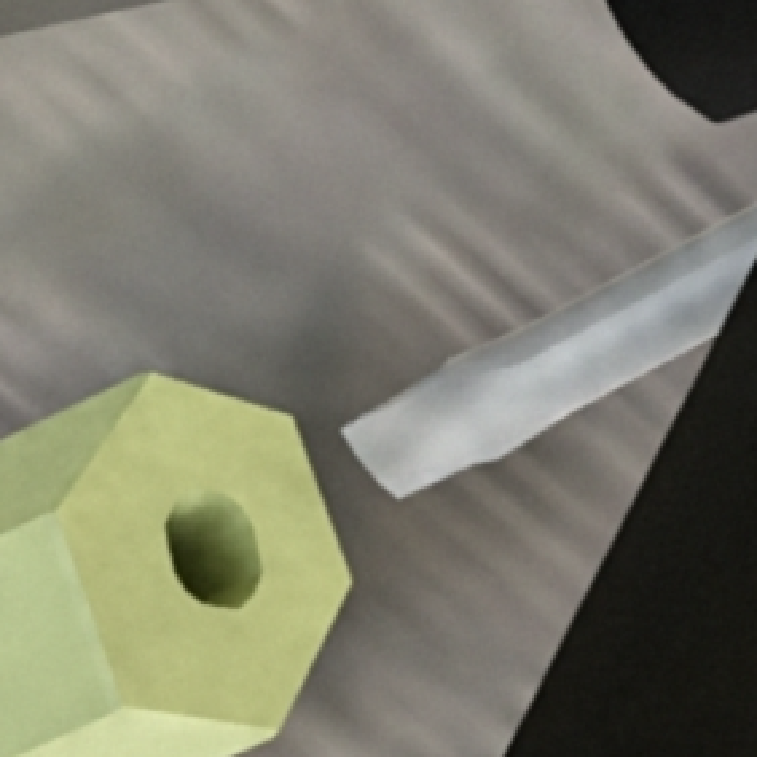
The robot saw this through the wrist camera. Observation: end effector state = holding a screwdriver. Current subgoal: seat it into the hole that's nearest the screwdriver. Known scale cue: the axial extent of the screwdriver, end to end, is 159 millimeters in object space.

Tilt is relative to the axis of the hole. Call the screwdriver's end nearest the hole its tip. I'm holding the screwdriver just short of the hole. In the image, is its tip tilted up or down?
Down
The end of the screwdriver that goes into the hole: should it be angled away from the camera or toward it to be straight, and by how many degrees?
Away from the camera, 7.0°
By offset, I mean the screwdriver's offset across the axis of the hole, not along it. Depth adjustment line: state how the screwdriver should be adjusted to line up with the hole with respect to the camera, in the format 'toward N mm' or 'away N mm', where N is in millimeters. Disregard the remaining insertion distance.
toward 3.4 mm
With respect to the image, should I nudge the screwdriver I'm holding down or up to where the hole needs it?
down
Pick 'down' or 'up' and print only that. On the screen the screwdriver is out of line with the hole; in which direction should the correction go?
down
